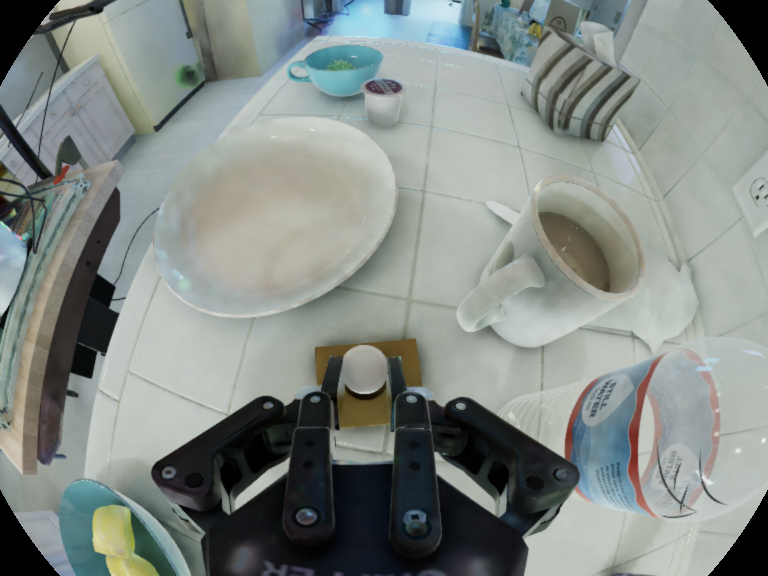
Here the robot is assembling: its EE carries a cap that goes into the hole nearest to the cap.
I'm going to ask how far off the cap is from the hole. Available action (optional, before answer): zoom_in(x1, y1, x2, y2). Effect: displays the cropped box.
zoom_in(300, 340, 400, 440)
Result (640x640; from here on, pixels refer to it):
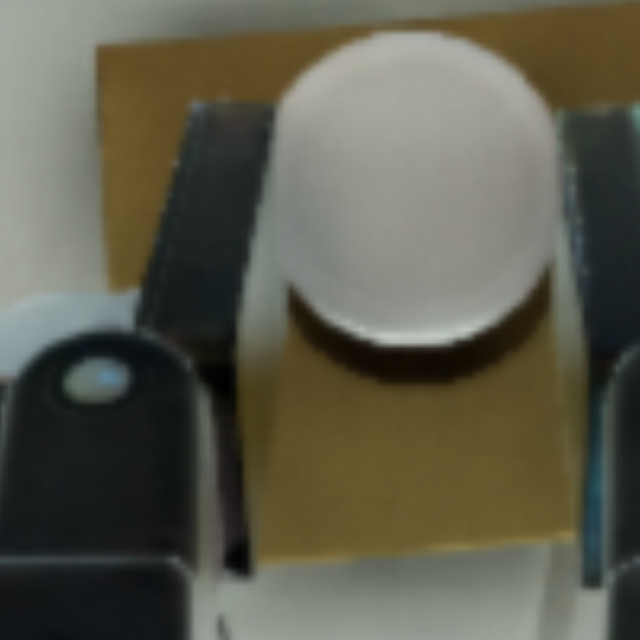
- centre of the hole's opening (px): (415, 233)
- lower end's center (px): (412, 198)
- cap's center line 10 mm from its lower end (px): (412, 185)
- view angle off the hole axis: 8°
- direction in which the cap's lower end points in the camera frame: [-0.06, 0.37, 0.93]
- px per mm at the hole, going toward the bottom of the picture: 9.8
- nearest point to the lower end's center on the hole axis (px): (408, 192)
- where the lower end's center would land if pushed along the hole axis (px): (419, 238)

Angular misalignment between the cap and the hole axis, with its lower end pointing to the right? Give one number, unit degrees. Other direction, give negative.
-1

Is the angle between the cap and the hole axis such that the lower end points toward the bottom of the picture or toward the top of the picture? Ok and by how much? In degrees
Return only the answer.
3° up
